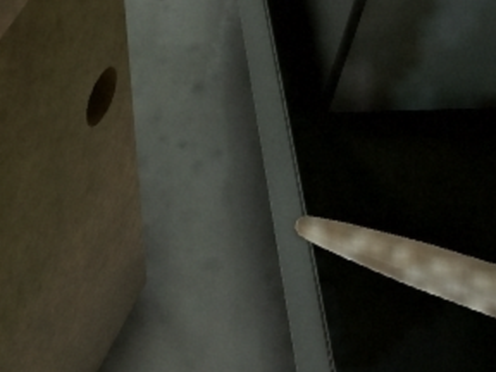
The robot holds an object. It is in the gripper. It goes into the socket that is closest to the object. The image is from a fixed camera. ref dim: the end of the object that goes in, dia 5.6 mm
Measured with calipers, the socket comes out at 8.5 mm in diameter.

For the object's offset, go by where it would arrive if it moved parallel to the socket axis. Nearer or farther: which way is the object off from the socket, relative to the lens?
Farther
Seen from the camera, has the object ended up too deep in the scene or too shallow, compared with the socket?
Too deep
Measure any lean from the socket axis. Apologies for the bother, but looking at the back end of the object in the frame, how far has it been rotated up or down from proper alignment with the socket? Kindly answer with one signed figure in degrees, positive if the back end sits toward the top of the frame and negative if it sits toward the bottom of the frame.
+4°
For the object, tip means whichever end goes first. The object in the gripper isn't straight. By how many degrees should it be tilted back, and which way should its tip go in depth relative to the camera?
19°, tip toward the camera
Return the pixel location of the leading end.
(298, 223)
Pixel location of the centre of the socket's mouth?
(101, 97)
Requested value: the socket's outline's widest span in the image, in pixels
64 px
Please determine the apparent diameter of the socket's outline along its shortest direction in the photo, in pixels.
22 px
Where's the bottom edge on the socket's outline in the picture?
(90, 127)
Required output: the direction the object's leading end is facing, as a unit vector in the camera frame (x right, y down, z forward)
[-0.72, -0.32, 0.62]
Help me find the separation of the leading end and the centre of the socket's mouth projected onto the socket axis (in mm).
30.0 mm
